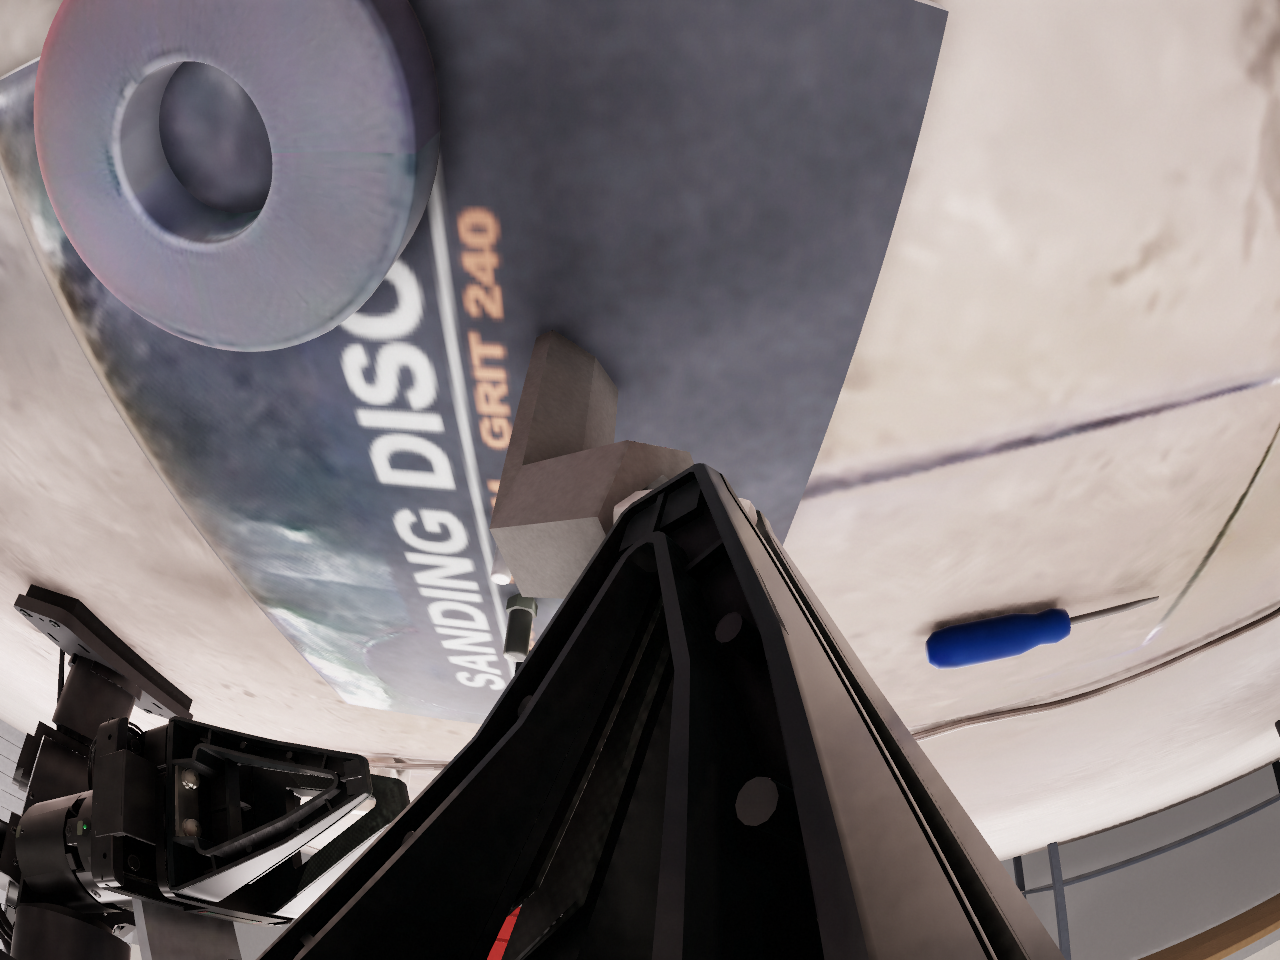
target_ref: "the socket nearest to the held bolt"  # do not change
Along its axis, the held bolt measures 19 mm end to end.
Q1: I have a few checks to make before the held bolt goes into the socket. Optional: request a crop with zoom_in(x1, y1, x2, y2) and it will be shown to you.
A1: zoom_in(540, 400, 770, 630)
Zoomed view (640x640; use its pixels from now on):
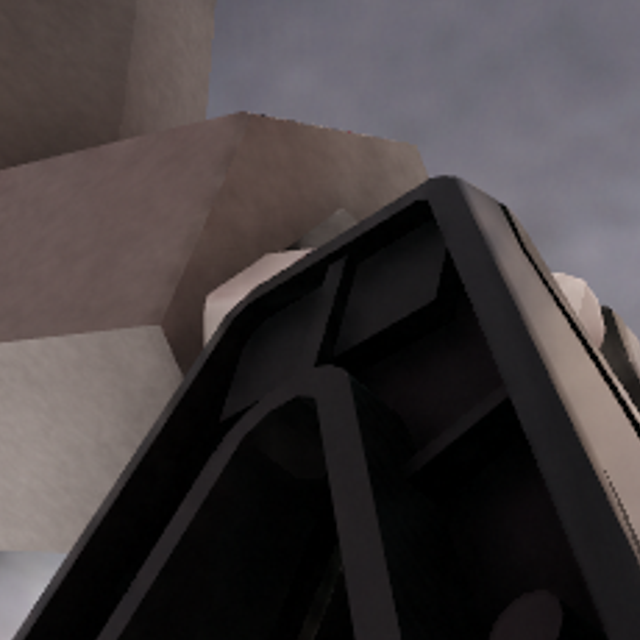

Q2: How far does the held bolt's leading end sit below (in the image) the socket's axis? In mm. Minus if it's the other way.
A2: 0.3

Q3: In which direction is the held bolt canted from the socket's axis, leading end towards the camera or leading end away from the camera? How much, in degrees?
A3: away, 1°

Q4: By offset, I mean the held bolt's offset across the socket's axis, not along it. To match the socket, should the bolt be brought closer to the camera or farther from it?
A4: Farther

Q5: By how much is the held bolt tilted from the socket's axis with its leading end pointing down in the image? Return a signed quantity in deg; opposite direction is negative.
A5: -1

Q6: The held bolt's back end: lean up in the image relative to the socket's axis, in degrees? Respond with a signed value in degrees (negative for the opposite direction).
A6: -1
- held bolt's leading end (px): (259, 352)
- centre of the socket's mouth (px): (344, 337)
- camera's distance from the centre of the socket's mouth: 9.0 cm
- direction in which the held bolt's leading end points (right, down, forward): [-0.70, 0.10, 0.71]

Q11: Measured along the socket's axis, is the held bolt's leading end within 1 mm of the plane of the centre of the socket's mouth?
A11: yes
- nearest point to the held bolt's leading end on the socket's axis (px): (347, 337)
